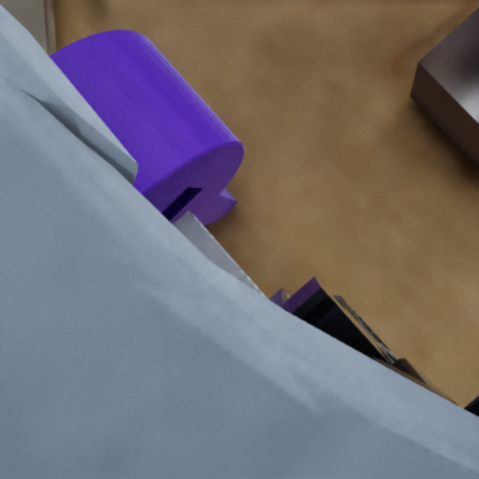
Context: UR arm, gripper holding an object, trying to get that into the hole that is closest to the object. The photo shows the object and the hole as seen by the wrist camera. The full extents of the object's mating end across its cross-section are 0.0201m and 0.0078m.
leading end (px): [163, 234]
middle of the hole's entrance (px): [165, 217]
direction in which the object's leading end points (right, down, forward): [-0.65, -0.74, 0.18]
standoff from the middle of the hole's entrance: 4 mm
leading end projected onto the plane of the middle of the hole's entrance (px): [154, 224]
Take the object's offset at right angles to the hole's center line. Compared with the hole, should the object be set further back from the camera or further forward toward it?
Further back
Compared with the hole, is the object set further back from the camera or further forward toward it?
Further forward
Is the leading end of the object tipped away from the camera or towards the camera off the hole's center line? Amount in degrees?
away, 3.8 deg
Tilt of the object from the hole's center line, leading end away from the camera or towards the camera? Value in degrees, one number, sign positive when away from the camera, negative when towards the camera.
3.8
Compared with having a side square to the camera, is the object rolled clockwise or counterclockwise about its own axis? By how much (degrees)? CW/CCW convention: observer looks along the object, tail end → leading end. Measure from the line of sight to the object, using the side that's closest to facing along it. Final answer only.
counterclockwise, 6.6 deg
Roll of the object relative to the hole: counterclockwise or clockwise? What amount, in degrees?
clockwise, 13.0 deg
